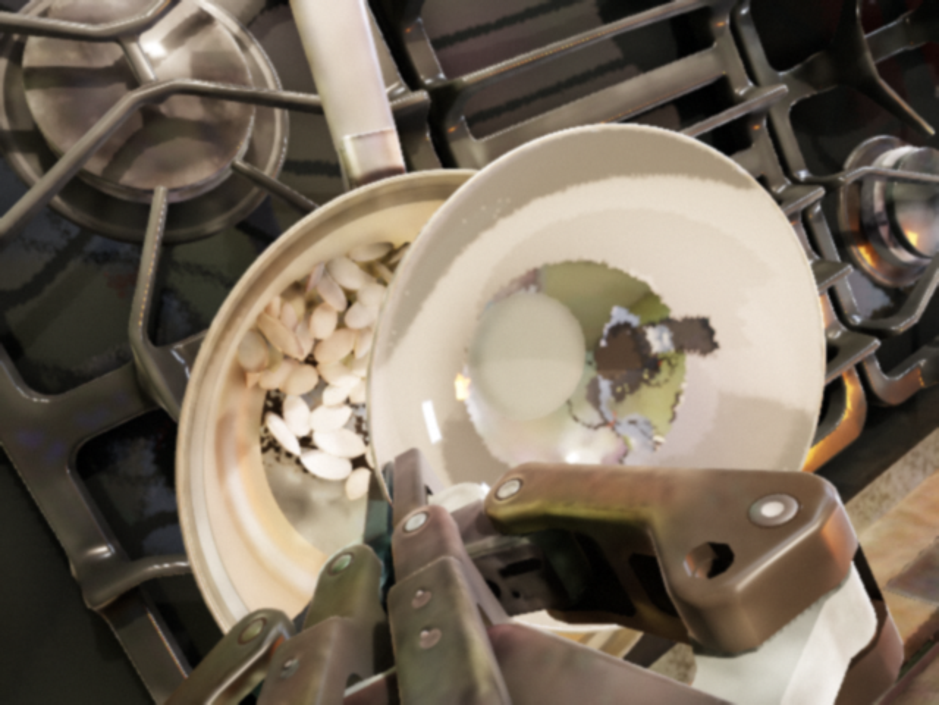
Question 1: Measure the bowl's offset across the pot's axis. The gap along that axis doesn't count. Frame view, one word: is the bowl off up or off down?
up
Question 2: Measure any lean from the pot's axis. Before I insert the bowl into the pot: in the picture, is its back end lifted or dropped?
Dropped
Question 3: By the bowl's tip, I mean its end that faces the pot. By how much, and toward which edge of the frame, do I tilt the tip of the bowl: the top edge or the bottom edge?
9° toward the bottom edge
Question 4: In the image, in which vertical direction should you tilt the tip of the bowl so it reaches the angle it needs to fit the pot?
Down
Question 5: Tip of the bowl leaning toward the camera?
No
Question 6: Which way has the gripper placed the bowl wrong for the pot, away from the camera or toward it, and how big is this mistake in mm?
Away from the camera, 8 mm.
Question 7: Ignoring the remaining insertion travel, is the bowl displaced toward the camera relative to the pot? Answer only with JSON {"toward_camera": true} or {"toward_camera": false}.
{"toward_camera": false}
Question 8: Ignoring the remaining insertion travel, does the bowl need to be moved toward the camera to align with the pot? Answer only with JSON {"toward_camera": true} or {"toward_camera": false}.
{"toward_camera": true}
